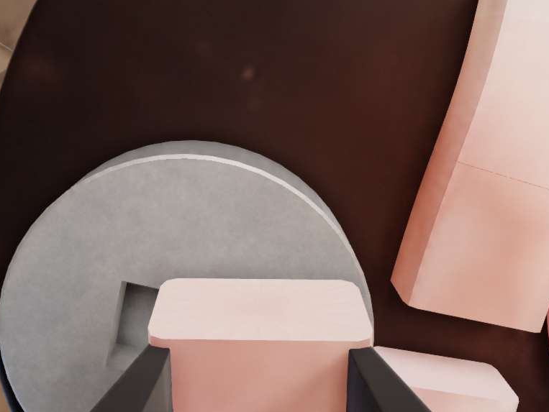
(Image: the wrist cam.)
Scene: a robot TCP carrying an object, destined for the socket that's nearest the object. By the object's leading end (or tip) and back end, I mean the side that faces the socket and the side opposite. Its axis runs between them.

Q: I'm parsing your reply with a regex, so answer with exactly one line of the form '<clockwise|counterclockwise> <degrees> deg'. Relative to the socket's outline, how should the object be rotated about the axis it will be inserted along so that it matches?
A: clockwise 13 deg

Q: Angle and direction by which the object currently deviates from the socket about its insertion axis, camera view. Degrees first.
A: 13° counterclockwise

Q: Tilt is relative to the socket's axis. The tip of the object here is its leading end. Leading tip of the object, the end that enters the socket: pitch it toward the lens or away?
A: Away

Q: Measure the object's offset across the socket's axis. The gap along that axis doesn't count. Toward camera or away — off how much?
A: 21.6 mm toward the camera.

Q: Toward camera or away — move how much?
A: 21.6 mm away from the camera.

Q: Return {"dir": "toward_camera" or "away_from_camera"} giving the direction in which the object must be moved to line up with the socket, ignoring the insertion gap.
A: {"dir": "away_from_camera"}

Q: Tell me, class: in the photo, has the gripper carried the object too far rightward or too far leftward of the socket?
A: It has carried it too far rightward.
